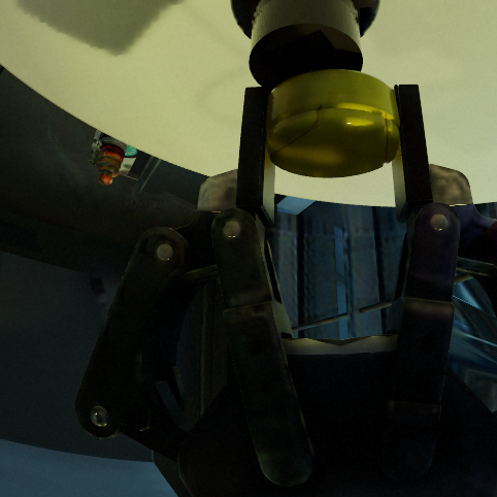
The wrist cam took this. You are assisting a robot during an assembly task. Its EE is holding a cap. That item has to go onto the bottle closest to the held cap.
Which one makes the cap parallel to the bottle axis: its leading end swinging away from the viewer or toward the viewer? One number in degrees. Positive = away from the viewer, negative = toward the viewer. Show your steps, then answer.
If it were straight, the cap would be seen about 54° from end-on
It's seen about 60° from end-on
Its back end leans 60 - 54 = 6° away from the viewer, so its leading end points toward the viewer
Answer: +6
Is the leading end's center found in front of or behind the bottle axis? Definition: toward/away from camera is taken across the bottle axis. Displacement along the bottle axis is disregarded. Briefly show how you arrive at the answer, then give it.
Leading end at [331, 107], bottle at [305, 65]
Gap along the axis ≈ 4.9 mm
Pushed straight on, it lands at [331, 94]
Its miss has a component of 29.5 px away from the viewer
Scale that way ≈ 2.11 px/mm
Offset = 29.5 / 2.11 = 14.0 mm
Answer: Behind
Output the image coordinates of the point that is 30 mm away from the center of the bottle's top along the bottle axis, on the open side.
[306, 157]
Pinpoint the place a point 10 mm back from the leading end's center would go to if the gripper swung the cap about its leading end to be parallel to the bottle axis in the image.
[333, 134]
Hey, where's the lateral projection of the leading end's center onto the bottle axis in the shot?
[305, 78]
